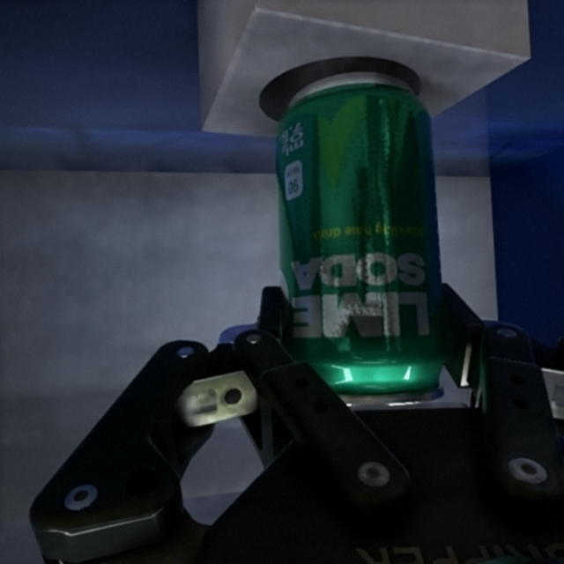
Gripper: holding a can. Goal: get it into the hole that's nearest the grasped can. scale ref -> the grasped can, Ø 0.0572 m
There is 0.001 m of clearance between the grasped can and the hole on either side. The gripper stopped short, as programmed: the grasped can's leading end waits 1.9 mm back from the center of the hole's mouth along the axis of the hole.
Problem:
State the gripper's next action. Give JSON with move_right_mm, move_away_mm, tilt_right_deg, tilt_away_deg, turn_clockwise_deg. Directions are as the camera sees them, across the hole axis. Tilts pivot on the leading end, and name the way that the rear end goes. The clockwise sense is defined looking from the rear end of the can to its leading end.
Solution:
{"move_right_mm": -4.2, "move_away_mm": -3.4, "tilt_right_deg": 0, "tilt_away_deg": 5, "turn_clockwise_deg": 0}
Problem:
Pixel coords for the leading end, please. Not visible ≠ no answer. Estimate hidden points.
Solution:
(349, 107)
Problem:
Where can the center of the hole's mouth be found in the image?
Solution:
(338, 99)
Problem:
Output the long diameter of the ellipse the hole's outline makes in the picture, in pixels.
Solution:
163 px
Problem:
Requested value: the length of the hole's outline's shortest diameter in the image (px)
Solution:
71 px
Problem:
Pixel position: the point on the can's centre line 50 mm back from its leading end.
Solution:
(355, 236)
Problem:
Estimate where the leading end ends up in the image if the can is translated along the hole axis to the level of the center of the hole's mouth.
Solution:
(349, 102)
